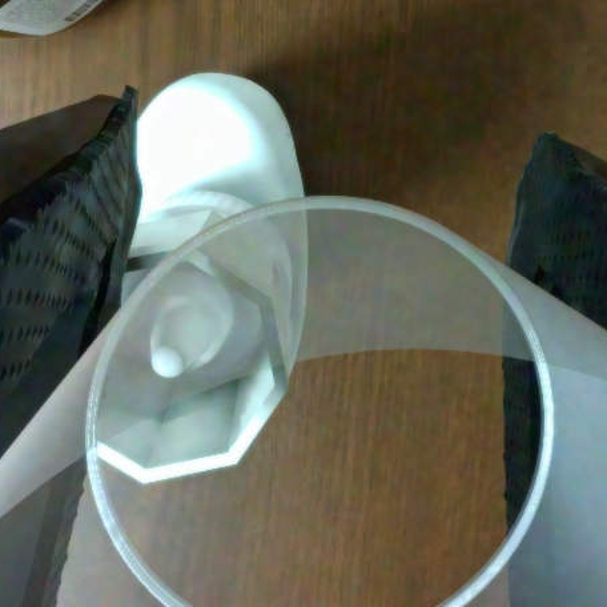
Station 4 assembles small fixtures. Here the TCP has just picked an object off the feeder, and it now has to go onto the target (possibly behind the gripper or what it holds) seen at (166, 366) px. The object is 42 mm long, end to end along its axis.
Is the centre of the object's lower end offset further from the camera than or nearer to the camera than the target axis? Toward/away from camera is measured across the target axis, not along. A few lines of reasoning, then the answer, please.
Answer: Leading end at (326, 428), target at (166, 366)
Gap along the axis ≈ 31.7 mm
Pushed straight on, it lands at (310, 304)
Its miss has a component of 83.3 px nearer to the camera
Scale that way ≈ 9.39 px/mm
Offset = 83.3 / 9.39 = 8.9 mm
Answer: nearer

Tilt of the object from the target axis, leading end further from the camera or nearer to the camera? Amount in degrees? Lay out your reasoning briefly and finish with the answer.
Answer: Leading end at (326, 428)
10 mm back along its center line: (337, 495)
If it were straight, that would be at (335, 504)
The difference has a component of 8.7 px nearer to the camera
At about 17.77 px/mm, that's 8.7 / 17.77 = 0.5 mm
Its back end leans asin(0.5 / 10) = 3° that way, so its leading end points further from the camera
Answer: further, 3°

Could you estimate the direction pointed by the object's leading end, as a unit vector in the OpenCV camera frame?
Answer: [-0.09, -0.06, 0.99]

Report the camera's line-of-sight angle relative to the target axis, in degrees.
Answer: 20°

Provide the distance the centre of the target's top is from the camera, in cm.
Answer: 8.9 cm

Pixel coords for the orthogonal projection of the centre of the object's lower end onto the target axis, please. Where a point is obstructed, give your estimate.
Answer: (98, 527)
